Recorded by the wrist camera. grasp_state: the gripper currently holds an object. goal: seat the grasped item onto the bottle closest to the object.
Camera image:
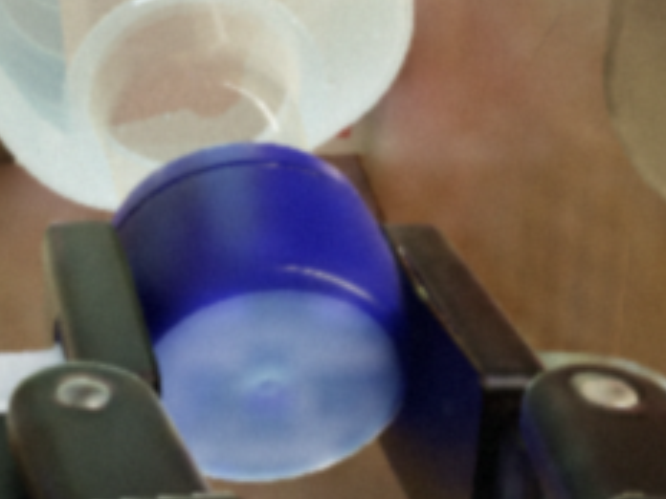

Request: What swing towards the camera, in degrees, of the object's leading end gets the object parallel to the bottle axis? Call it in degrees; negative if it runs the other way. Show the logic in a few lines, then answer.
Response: If it were straight, the object would be seen about 35° from end-on
It's seen about 41° from end-on
Its rear end leans 41 - 35 = 6° farther from the camera, so its leading end points closer to the camera
Final answer: -6
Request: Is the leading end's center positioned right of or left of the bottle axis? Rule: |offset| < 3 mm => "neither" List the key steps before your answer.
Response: Leading end at (235, 243), bottle at (214, 180)
Gap along the axis ≈ 13.4 mm
Pushed straight on, it lands at (218, 178)
Its miss has a component of 4.4 px right
Scale that way ≈ 8.76 px/mm
Offset = 4.4 / 8.76 = 0.5 mm
Final answer: neither
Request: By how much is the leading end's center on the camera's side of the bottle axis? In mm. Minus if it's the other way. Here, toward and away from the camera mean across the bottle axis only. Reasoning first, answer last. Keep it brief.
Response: Leading end at (235, 243), bottle at (214, 180)
Gap along the axis ≈ 13.4 mm
Pushed straight on, it lands at (218, 178)
Its miss has a component of 0.6 px closer to the camera
Scale that way ≈ 7.33 px/mm
Offset = 0.6 / 7.33 = 0.1 mm
Final answer: +0.1
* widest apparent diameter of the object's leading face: 268 px
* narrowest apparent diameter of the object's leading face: 200 px
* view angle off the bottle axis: 33 degrees
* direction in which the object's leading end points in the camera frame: [-0.01, -0.58, 0.82]
